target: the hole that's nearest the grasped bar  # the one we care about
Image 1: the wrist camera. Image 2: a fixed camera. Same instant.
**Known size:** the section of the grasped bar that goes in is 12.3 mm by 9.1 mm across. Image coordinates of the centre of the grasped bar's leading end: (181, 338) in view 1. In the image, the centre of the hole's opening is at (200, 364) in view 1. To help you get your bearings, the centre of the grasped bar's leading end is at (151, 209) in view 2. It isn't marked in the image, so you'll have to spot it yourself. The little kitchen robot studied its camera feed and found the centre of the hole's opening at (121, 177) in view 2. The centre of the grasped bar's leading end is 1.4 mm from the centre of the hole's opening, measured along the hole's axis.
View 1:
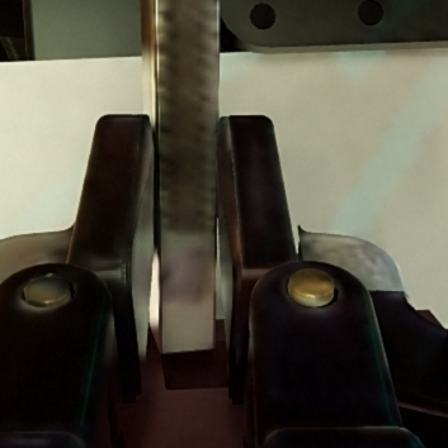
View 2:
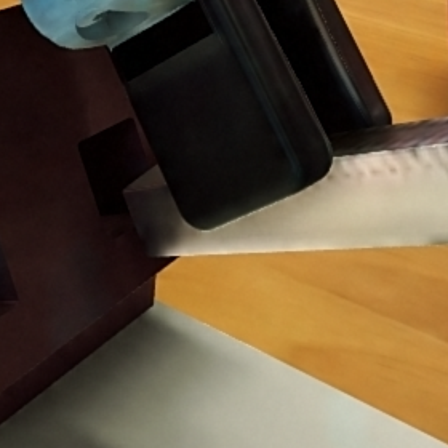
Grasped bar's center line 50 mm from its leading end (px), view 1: (178, 19)
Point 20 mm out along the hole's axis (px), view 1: (200, 247)
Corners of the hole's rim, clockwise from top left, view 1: (159, 343), (231, 340), (245, 386), (165, 390)
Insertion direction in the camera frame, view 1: [0.00, 0.90, 0.44]
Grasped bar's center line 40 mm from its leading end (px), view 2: (380, 186)
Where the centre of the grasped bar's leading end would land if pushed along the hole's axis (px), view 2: (144, 210)
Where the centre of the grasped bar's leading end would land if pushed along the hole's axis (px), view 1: (181, 346)

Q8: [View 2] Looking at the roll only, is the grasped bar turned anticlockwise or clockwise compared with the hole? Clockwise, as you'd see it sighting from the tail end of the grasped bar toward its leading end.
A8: Anticlockwise

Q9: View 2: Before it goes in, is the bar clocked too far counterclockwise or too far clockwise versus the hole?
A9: counterclockwise

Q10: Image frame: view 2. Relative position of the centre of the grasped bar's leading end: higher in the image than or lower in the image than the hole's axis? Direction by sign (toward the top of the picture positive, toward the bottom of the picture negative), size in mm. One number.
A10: -5

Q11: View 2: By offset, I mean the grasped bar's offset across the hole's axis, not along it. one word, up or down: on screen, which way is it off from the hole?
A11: down

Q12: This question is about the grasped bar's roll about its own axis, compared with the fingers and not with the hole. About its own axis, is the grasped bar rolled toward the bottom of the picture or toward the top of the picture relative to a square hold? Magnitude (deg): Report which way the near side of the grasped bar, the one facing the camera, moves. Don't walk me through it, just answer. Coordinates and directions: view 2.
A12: Down, 11 degrees

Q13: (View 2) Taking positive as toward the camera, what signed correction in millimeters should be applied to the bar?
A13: +4 mm

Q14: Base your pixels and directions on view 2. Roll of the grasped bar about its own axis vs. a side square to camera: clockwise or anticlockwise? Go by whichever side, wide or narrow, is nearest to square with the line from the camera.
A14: Anticlockwise
